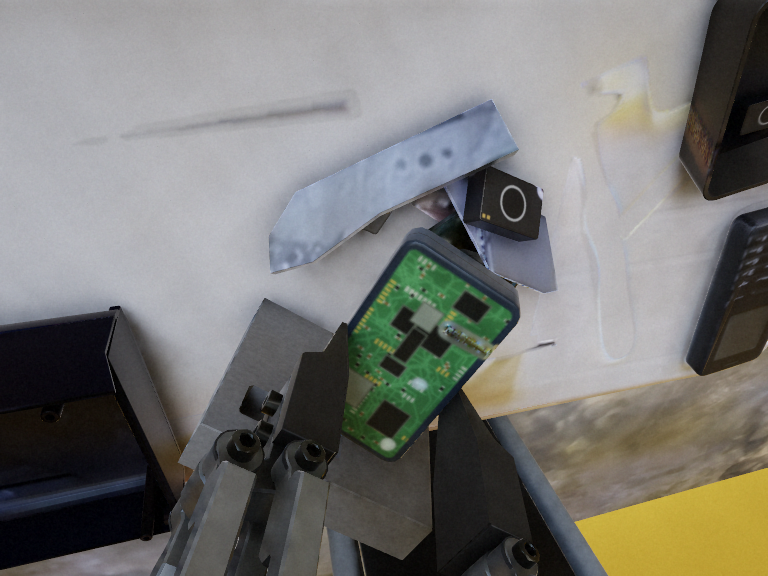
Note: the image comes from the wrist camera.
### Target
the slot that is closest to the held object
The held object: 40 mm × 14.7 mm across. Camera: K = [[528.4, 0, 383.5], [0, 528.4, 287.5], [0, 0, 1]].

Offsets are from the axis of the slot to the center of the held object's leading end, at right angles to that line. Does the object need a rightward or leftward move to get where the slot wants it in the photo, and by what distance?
Leftward, 16 mm

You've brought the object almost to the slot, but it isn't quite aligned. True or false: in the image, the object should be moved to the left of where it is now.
True

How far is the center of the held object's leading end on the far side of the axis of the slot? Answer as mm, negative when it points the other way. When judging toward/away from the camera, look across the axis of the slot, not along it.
-7

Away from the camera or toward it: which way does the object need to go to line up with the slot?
away

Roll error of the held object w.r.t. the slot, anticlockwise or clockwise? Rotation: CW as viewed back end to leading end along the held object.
Clockwise

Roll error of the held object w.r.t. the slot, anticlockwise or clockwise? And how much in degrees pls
Clockwise, 9°

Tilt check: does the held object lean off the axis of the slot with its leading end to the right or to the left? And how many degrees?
0°

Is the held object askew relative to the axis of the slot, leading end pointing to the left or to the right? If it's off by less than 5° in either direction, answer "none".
none

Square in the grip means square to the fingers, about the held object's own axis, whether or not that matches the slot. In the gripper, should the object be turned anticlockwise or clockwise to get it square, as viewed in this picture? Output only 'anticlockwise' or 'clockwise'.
anticlockwise

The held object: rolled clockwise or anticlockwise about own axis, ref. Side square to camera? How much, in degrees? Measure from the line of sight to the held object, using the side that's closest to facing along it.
Anticlockwise, 10°
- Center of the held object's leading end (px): (348, 424)
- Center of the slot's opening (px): (294, 420)
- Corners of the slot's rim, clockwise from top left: (250, 383), (344, 429), (339, 459), (237, 411)
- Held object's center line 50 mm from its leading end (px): (428, 319)
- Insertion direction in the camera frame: [-0.52, 0.74, 0.42]
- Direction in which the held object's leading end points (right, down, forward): [-0.52, 0.75, 0.42]
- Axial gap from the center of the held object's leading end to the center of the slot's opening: 20 mm
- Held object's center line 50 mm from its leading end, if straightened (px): (427, 319)
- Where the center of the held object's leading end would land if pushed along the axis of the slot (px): (321, 458)
